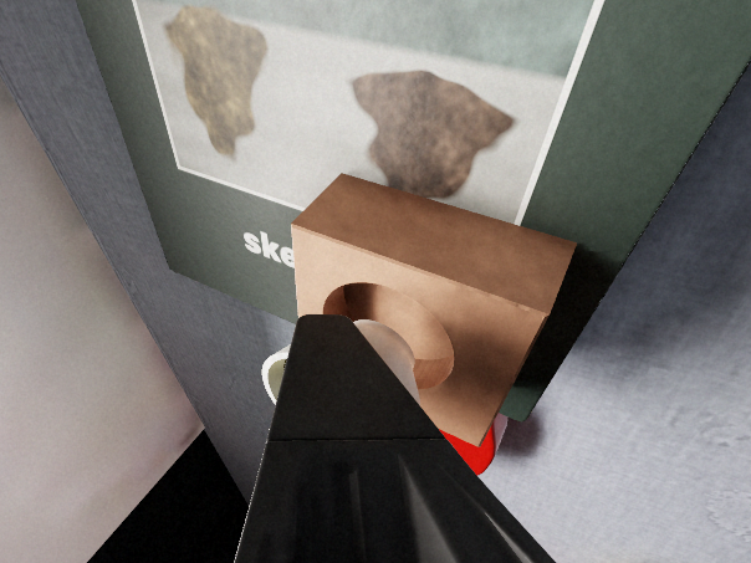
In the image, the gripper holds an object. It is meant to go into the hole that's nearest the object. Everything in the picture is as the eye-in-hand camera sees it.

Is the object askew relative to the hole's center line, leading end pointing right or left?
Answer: right
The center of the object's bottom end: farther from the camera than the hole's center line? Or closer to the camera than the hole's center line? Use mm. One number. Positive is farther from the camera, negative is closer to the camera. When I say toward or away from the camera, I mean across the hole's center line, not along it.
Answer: -1.9
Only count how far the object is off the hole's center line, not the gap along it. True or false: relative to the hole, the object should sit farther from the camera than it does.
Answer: True
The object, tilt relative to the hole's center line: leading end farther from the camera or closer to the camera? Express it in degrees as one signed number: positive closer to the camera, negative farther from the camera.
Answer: +1
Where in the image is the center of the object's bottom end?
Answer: [379, 348]
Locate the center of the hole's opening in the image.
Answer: [384, 339]
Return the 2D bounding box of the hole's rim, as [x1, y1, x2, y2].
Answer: [322, 282, 454, 389]
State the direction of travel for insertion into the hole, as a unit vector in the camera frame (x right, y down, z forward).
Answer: [0.51, -0.68, 0.53]
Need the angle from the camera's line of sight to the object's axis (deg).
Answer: 55°
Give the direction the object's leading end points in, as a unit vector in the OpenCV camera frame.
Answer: [0.54, -0.67, 0.51]
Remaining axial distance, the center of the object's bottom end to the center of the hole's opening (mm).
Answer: 4.8 mm
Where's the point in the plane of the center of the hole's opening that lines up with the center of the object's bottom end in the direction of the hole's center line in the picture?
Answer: [387, 336]
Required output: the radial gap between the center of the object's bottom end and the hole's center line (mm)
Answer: 1.9 mm
